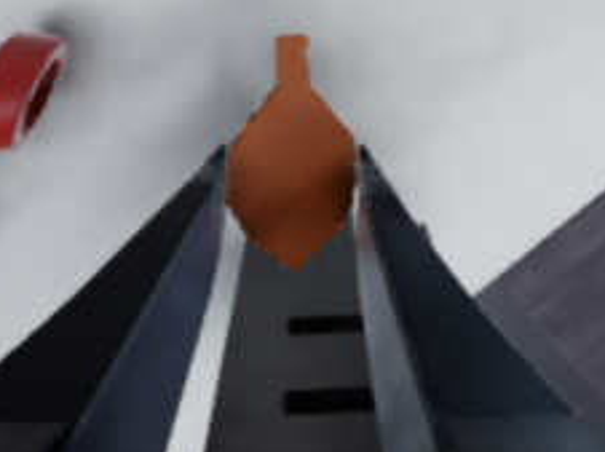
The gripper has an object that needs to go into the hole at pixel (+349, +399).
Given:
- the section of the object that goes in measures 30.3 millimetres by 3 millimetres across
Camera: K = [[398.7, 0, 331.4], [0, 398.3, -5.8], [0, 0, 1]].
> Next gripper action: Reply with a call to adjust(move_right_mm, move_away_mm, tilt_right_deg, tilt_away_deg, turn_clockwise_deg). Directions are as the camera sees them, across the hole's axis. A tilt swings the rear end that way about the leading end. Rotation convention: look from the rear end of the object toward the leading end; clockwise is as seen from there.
adjust(12.6, -11.0, -1, -14, 6)

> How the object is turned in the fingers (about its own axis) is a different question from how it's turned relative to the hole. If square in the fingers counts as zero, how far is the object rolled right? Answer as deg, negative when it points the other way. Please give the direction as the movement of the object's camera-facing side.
+7

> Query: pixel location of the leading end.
[294, 267]

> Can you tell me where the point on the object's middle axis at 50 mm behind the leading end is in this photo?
[292, 65]

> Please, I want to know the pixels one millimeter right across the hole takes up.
4.2

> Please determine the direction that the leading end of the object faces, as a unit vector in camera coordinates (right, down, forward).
[0.01, 1.00, 0.02]

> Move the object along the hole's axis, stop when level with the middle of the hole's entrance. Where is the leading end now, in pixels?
[298, 351]

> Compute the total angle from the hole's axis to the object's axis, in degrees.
14 degrees
